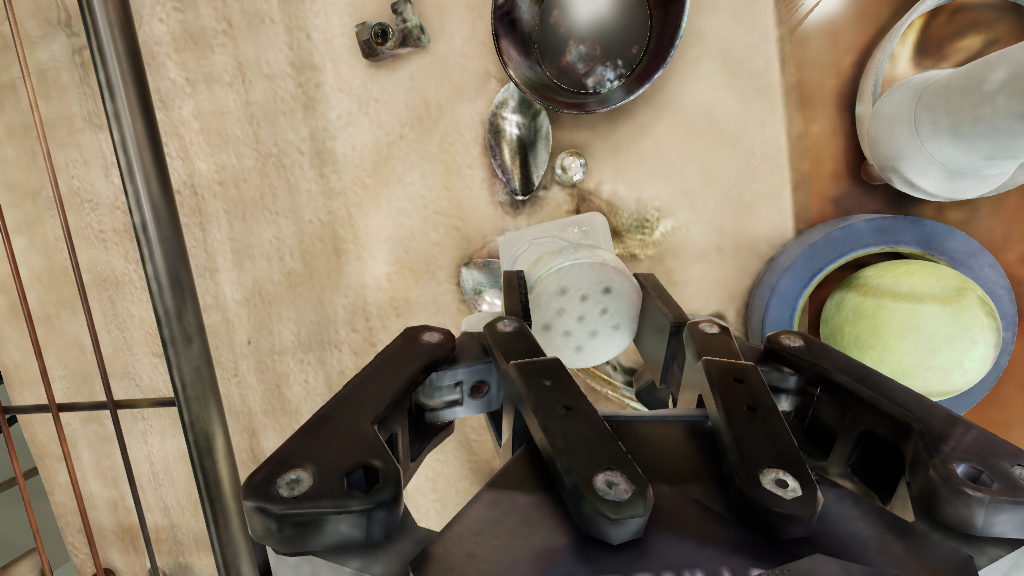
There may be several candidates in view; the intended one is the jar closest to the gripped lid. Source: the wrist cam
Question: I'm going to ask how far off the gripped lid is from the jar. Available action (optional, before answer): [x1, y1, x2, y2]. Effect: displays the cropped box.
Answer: [460, 160, 700, 400]
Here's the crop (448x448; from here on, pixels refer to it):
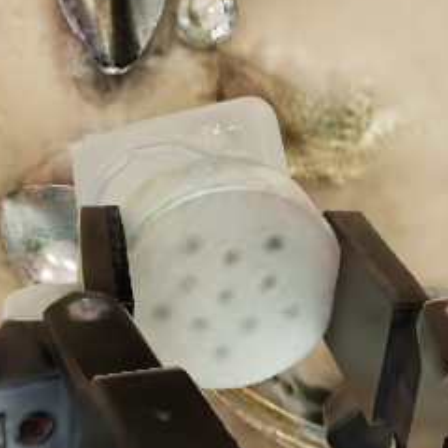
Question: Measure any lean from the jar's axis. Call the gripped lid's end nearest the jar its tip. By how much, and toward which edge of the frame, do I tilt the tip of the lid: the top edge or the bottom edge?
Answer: 12.8° toward the bottom edge
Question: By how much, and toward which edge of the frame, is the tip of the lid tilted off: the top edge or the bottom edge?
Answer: 12.8° toward the top edge
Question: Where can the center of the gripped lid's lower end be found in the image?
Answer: (211, 254)
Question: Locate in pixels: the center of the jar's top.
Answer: (162, 232)
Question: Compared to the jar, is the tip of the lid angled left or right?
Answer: Left.
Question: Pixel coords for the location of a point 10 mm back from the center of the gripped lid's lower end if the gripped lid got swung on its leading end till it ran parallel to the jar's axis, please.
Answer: (206, 266)
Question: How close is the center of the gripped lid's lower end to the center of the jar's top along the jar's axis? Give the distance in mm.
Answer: Unclear from nearly end-on: about 6 to 25 mm. A side view would help.
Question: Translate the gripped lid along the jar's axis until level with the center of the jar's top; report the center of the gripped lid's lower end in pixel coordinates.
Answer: (216, 245)
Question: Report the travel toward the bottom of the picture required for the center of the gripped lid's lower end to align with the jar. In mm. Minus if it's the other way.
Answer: -2.1
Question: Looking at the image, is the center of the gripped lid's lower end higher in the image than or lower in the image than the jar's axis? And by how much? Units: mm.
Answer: Lower, 2.1 mm
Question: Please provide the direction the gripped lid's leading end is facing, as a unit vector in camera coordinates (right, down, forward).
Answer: [-0.06, -0.40, 0.92]
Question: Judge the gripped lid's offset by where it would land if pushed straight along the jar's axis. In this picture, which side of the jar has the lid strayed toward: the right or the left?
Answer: It has strayed toward the right.
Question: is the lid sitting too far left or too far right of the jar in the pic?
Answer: too far right
